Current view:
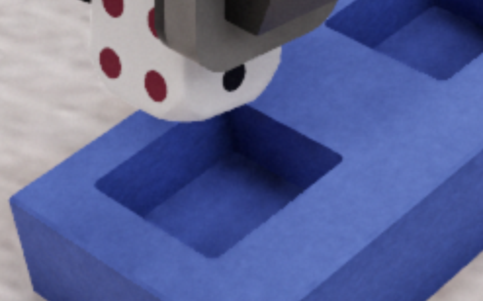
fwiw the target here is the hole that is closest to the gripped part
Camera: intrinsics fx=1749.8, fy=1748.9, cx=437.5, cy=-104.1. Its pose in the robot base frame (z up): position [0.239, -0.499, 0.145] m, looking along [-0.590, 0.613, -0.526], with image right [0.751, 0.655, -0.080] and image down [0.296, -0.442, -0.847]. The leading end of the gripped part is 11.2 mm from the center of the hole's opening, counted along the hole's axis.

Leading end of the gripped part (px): [183, 88]
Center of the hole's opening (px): [218, 171]
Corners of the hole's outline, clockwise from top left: [89, 185], [223, 91], [347, 157], [213, 261]
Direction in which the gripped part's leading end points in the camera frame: [-0.10, 0.94, 0.33]
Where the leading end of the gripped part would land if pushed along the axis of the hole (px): [197, 161]
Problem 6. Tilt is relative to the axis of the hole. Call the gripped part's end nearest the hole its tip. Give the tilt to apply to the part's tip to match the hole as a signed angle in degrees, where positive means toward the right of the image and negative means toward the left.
+12.8°
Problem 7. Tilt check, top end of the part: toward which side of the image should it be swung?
Left
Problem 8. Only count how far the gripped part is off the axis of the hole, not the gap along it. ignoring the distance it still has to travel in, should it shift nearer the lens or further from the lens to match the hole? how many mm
nearer the lens, 2.6 mm
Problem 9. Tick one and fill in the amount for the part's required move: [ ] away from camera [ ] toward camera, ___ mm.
Toward camera, 2.6 mm
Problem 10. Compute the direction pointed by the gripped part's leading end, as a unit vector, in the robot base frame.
[0.01, -0.28, -0.96]
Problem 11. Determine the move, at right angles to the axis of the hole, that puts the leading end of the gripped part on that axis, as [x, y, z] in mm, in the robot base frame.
[3.4, 0.3, 0.0]
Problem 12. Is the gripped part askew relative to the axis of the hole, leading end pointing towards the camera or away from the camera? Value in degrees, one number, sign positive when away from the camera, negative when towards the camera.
-9.9
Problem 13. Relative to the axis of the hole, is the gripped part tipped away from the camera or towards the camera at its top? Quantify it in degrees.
Away, 9.9°
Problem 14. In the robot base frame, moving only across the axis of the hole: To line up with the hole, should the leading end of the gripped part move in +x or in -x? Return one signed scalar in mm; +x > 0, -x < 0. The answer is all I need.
3.4
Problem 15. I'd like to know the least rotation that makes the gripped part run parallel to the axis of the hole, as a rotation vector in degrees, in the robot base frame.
[16, 0, 0]
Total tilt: 16.1°
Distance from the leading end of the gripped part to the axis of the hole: 3.4 mm
